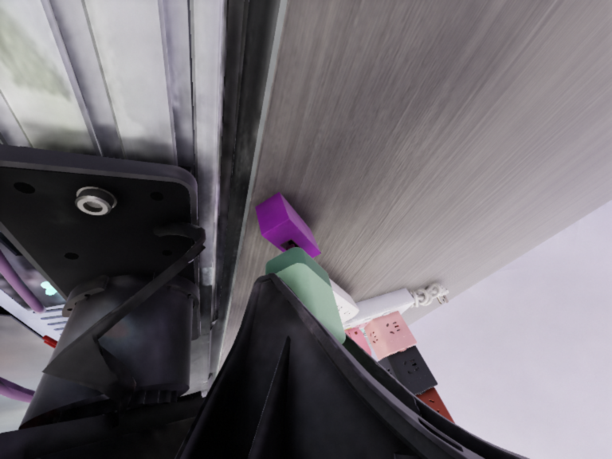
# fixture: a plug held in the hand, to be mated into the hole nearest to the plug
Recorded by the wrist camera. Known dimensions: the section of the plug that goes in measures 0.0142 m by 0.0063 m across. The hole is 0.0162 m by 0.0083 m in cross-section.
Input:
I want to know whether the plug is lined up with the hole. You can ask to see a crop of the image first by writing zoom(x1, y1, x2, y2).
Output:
zoom(240, 200, 360, 320)
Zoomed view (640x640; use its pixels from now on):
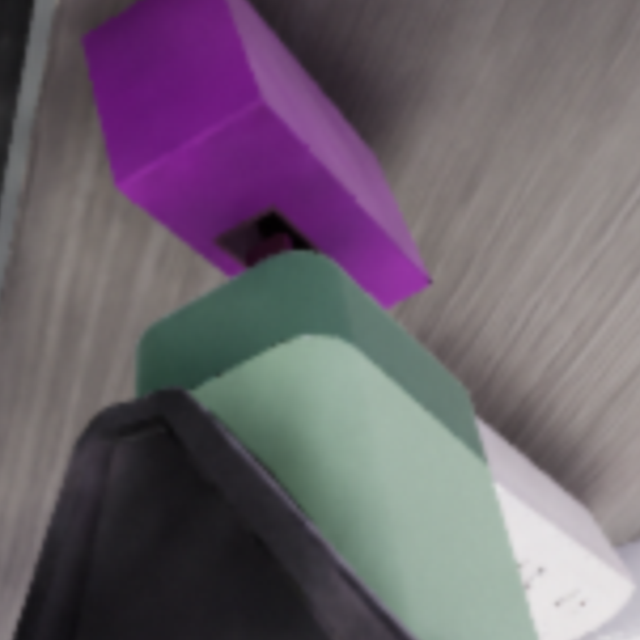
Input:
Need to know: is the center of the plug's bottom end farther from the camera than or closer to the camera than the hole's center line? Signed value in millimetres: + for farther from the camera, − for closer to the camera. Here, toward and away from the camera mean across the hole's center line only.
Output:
0.0
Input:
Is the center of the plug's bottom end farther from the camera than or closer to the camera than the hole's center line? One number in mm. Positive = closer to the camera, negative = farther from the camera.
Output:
0.0
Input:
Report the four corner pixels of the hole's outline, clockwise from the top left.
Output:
(219, 242), (273, 210), (329, 263), (279, 291)
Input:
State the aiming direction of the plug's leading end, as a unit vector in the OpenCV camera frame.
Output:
[-0.16, -0.66, 0.74]
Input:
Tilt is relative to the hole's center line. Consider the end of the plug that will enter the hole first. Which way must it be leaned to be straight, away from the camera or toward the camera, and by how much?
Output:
Toward the camera, 8°
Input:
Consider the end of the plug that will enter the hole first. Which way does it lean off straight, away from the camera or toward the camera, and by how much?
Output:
Away from the camera, 8°
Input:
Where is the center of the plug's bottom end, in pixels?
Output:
(294, 268)
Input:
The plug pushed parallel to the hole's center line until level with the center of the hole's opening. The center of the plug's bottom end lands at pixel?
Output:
(287, 249)
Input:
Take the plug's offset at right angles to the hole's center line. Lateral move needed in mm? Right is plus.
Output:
-1.6 mm
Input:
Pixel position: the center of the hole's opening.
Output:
(276, 253)
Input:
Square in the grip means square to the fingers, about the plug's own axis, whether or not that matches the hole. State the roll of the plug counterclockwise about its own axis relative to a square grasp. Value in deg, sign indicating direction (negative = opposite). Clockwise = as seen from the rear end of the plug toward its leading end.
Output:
1
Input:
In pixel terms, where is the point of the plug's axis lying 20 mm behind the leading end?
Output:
(314, 391)
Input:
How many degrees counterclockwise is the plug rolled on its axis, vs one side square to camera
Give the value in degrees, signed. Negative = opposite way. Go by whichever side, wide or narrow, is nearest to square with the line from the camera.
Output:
28
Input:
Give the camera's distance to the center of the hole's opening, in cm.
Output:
14.7 cm
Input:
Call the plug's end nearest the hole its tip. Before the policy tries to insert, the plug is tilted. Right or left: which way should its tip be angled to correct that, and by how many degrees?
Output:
Left, 8 degrees
